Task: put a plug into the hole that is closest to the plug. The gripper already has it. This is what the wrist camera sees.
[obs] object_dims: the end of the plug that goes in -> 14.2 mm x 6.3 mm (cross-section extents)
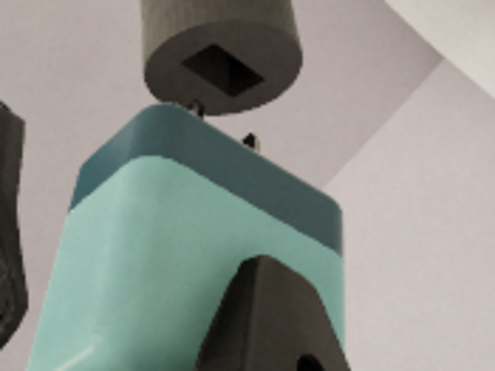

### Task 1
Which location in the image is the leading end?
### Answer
(220, 122)
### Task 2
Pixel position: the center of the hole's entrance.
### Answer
(223, 71)
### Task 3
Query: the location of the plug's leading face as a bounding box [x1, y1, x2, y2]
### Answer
[180, 95, 260, 148]
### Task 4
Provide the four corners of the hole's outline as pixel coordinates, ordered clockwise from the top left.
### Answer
(179, 62), (214, 42), (266, 79), (232, 98)
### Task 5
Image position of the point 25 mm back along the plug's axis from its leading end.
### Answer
(208, 229)
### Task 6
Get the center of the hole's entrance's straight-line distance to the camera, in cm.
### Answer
16.0 cm
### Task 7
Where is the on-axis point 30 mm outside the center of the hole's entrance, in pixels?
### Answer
(242, 214)
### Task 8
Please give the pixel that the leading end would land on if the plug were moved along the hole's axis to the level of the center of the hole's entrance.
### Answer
(215, 79)
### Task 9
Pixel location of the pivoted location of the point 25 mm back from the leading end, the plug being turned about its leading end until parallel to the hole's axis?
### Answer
(236, 246)
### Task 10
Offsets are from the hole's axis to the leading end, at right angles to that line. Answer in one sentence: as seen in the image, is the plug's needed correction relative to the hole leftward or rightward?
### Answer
Its needed correction is rightward.
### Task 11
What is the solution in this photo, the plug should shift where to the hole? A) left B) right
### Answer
B
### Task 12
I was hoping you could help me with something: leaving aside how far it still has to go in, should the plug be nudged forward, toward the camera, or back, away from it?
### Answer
forward
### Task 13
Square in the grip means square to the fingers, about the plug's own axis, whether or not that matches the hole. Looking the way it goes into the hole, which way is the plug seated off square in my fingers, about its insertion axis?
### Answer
Counterclockwise
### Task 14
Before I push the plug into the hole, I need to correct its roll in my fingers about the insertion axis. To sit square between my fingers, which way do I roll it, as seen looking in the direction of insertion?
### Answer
Clockwise
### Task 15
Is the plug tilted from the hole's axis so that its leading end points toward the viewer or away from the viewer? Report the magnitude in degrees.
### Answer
away, 13 degrees
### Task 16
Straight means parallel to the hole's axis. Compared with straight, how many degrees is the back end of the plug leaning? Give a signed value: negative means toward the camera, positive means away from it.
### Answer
-13°
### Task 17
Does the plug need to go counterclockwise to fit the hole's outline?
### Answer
No
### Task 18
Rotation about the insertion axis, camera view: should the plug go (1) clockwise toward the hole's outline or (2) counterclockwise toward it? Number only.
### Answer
1
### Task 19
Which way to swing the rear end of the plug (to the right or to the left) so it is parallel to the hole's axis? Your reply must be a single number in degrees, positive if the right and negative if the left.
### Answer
9
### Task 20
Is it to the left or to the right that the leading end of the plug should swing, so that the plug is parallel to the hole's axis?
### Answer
left
